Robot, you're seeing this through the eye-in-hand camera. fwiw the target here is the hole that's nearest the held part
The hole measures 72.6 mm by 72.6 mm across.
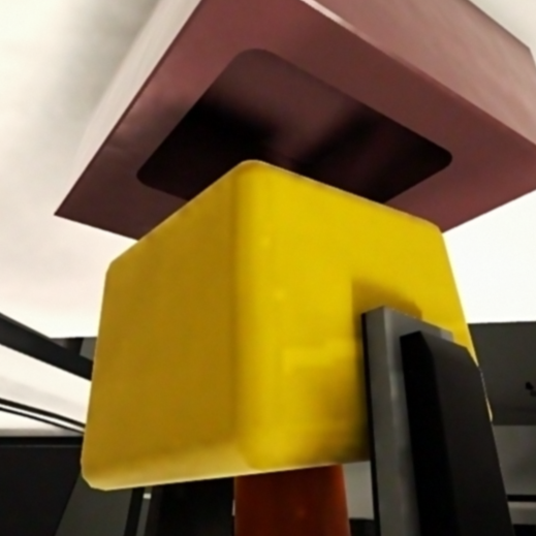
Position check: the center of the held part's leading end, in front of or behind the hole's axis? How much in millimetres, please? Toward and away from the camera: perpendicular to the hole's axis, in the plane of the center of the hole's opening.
behind, 3.4 mm
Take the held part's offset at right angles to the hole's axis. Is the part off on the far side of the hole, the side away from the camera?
Yes
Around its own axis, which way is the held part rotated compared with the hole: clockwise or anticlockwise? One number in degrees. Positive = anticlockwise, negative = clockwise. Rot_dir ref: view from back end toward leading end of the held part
-5
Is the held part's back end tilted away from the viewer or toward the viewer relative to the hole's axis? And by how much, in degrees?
away, 4°
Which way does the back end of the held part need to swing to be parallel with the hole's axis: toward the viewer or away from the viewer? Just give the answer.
toward
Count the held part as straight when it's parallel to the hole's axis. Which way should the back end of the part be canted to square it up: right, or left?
It should be canted left.
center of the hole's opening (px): (288, 169)
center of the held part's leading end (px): (273, 238)
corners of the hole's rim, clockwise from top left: (249, 39), (462, 158), (311, 245), (130, 180)
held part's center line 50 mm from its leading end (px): (286, 443)
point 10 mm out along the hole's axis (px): (287, 197)
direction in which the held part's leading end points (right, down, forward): [-0.09, -0.83, 0.55]
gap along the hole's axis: 21.5 mm
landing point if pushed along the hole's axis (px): (278, 175)
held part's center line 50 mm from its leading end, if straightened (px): (260, 443)
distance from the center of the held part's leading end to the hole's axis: 4.6 mm
